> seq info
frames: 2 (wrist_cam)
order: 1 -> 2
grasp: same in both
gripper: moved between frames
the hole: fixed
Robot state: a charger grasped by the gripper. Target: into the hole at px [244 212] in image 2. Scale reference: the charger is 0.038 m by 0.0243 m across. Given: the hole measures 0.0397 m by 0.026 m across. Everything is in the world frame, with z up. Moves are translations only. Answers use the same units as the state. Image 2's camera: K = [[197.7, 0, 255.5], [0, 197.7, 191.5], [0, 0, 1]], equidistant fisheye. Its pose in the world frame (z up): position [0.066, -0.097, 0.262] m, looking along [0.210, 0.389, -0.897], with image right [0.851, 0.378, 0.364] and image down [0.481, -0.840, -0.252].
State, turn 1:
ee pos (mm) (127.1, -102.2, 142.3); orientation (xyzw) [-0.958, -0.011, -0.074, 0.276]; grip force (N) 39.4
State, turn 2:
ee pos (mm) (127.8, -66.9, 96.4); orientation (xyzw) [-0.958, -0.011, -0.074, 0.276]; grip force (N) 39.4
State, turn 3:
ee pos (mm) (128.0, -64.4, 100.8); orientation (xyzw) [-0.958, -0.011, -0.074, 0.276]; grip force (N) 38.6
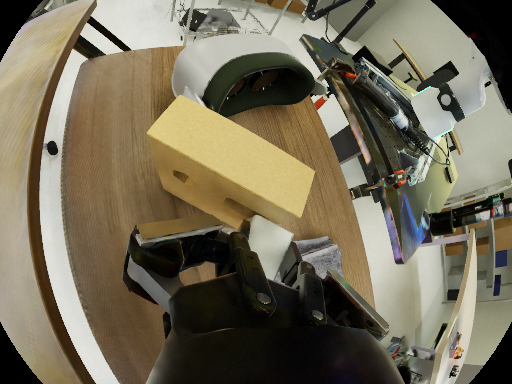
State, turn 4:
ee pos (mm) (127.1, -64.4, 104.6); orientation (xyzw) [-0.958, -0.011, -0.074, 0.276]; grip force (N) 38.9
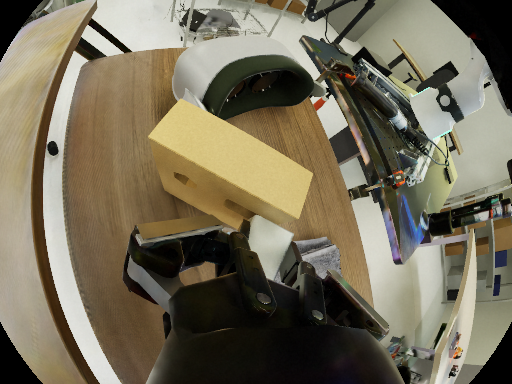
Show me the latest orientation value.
[-0.958, -0.011, -0.074, 0.276]

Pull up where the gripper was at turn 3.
(128.0, -64.4, 100.8)
